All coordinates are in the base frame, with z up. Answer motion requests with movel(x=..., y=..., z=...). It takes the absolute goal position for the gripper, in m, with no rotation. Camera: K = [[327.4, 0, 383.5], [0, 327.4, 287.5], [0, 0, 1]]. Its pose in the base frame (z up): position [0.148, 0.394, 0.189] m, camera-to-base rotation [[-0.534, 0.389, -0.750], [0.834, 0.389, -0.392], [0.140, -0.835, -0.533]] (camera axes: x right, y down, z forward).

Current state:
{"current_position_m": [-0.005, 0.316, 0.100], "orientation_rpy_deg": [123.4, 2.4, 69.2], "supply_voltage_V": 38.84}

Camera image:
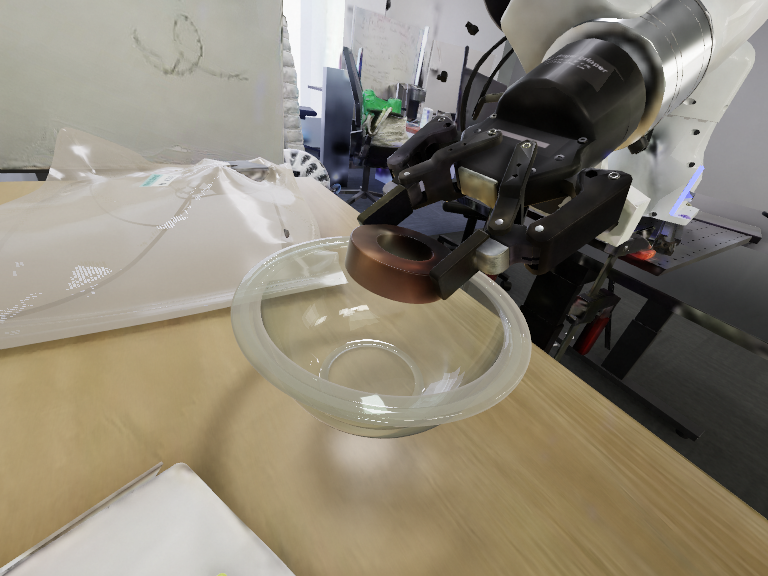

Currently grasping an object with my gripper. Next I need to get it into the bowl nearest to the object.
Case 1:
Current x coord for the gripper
-0.005 m
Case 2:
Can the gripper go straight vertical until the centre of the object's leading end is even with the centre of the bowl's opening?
movel(x=-0.005, y=0.316, z=0.087)
